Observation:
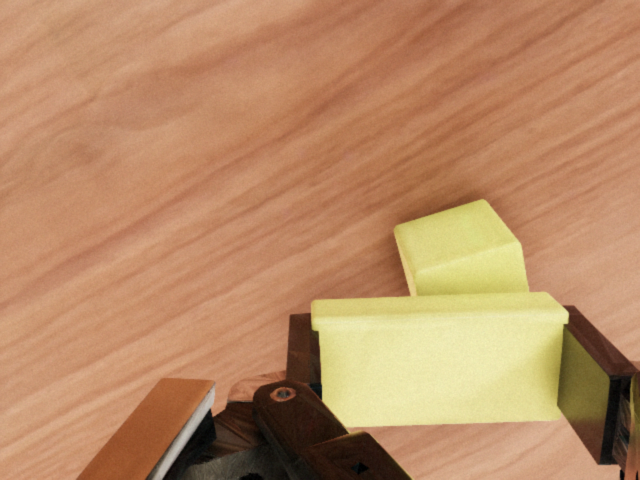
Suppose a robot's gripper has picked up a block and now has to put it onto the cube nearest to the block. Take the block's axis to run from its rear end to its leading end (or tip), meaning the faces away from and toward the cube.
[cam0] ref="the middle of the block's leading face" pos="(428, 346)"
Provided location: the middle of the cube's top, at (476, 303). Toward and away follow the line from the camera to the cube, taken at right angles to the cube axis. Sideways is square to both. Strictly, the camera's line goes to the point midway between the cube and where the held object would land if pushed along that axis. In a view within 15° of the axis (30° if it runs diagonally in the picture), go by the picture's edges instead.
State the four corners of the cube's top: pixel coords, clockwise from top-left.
(409, 274), (521, 240), (539, 331), (435, 361)
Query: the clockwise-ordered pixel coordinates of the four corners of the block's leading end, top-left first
(310, 297), (547, 290), (541, 393), (314, 400)
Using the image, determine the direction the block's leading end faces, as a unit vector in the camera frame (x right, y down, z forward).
[-0.02, -0.25, 0.97]
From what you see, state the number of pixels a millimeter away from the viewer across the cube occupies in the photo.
3.1
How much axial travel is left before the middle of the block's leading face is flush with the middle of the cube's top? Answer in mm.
6.5 mm
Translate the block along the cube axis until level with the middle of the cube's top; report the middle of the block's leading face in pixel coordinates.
(423, 332)
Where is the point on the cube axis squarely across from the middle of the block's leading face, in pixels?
(483, 316)
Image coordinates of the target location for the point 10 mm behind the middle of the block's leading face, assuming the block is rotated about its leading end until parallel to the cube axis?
(437, 370)
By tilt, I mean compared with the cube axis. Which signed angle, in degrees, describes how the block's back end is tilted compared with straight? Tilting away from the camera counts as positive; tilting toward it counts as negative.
-11°
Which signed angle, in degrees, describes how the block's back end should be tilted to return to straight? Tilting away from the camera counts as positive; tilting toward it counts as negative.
+11°
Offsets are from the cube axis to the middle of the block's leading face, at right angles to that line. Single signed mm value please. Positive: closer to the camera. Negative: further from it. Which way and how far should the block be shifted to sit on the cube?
2.0
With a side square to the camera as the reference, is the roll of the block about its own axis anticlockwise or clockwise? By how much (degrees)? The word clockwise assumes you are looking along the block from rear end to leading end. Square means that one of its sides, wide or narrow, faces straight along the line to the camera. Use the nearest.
22° clockwise
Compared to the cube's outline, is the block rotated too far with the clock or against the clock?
with
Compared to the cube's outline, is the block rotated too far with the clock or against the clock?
with
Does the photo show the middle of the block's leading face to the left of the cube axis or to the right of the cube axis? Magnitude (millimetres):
16.0 mm left
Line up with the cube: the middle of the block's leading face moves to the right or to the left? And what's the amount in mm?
16.0 mm right
